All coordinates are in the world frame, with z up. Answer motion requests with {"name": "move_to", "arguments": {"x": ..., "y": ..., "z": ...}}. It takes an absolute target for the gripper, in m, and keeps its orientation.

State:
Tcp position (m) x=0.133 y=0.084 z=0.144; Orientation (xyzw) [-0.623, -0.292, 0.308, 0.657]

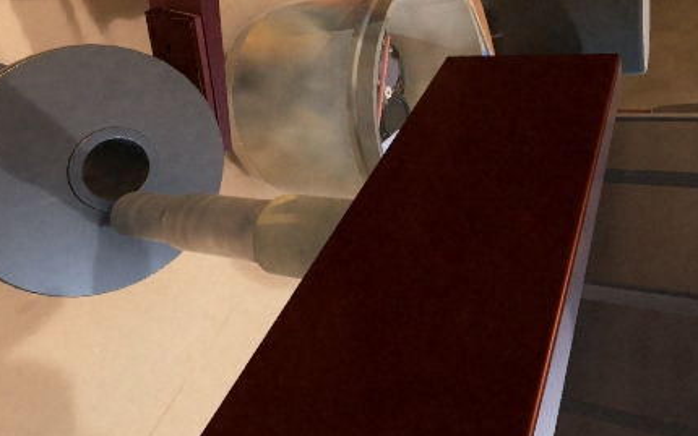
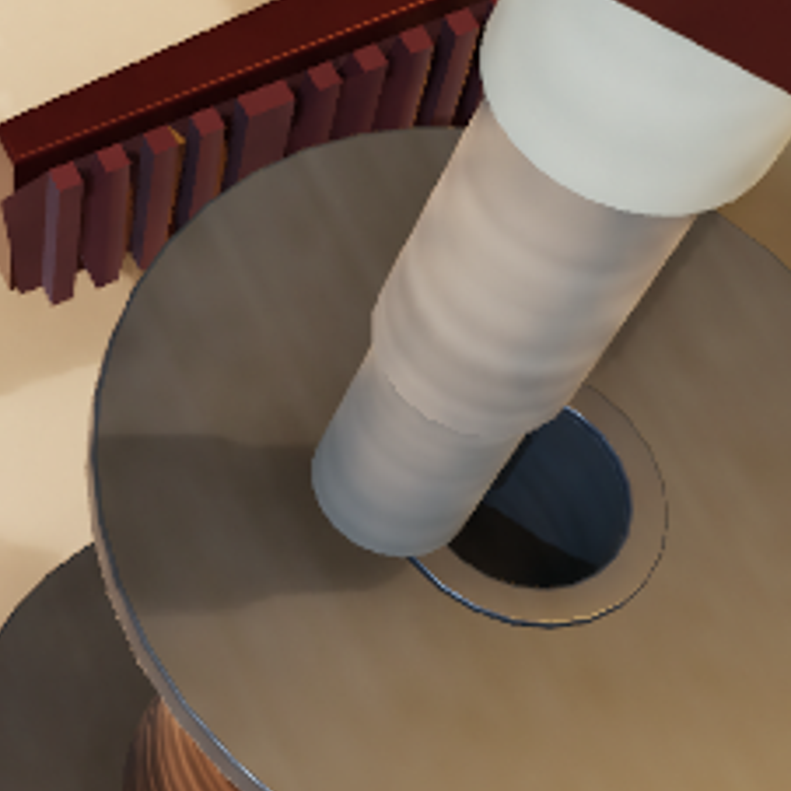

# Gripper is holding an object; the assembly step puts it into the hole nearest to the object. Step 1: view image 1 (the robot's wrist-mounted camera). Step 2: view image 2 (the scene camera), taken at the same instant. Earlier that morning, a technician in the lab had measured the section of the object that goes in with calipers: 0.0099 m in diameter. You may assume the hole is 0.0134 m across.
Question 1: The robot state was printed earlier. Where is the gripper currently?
x=0.133 y=0.084 z=0.144

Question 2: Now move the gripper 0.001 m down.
{"name": "move_to", "arguments": {"x": 0.133, "y": 0.084, "z": 0.143}}

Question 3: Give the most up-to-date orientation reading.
[-0.623, -0.292, 0.308, 0.657]
